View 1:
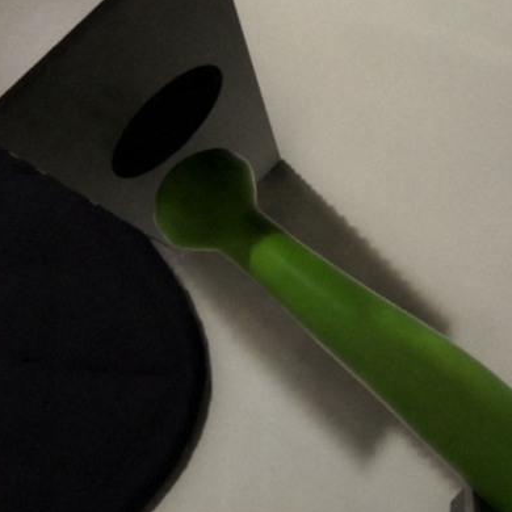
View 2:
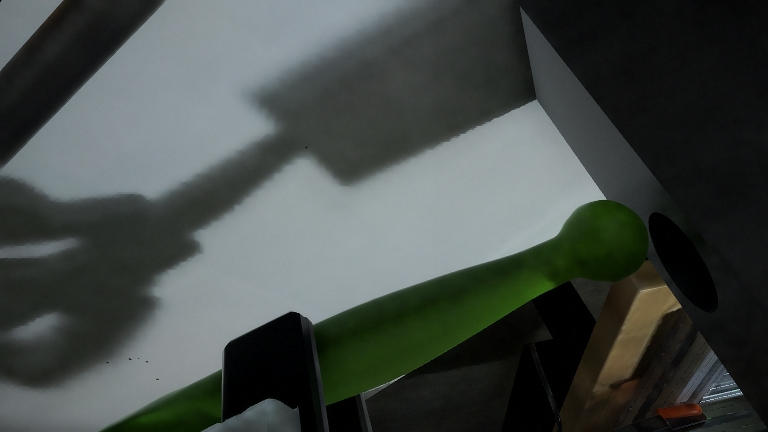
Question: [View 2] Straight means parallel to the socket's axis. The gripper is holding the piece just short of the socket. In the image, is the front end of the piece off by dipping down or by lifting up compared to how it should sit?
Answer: down
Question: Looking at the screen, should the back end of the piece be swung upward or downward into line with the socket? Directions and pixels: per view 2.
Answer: downward
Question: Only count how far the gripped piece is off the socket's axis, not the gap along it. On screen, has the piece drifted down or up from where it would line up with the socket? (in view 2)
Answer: Up
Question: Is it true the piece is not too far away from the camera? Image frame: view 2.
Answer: Yes
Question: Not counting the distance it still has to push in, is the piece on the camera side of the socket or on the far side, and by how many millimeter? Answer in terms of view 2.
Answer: On the camera side, 3 mm.
